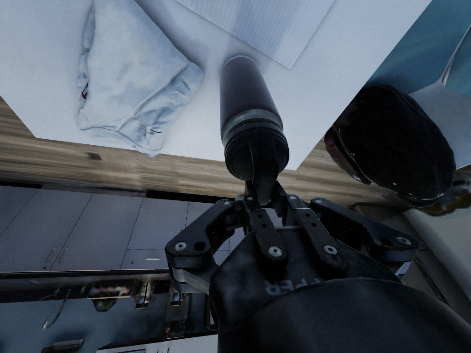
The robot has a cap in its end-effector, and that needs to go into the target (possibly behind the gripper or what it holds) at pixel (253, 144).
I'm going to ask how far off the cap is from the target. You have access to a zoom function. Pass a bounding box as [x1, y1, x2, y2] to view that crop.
[200, 80, 310, 190]
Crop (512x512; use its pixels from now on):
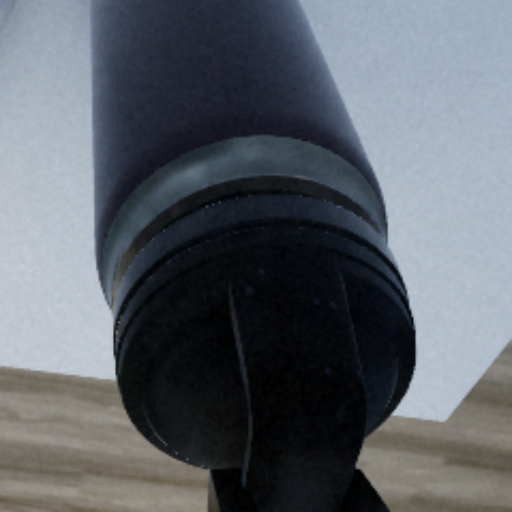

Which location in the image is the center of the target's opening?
[250, 300]

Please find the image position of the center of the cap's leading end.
[252, 300]

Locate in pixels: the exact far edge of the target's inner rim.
[267, 383]

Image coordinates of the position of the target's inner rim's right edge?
[377, 270]

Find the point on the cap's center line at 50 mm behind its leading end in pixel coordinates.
[275, 439]

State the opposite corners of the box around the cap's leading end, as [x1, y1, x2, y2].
[128, 189, 379, 387]

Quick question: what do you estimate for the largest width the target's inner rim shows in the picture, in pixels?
254 px

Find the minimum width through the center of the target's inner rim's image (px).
192 px

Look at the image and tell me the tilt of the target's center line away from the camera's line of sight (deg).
41°

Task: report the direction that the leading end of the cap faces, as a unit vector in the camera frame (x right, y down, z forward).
[-0.04, -0.78, 0.63]

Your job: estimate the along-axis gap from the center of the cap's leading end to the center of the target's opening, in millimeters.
1.6 mm

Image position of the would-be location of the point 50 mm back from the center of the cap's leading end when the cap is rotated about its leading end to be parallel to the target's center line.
[281, 439]

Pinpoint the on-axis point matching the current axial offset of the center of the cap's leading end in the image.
[250, 304]

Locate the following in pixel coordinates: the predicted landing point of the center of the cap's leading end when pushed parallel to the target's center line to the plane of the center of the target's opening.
[251, 296]

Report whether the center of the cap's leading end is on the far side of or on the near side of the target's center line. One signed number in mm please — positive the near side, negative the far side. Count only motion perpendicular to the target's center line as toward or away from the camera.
+1.0

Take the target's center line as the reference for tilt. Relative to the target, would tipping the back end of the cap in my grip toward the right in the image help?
Yes

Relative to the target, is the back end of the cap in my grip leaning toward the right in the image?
No
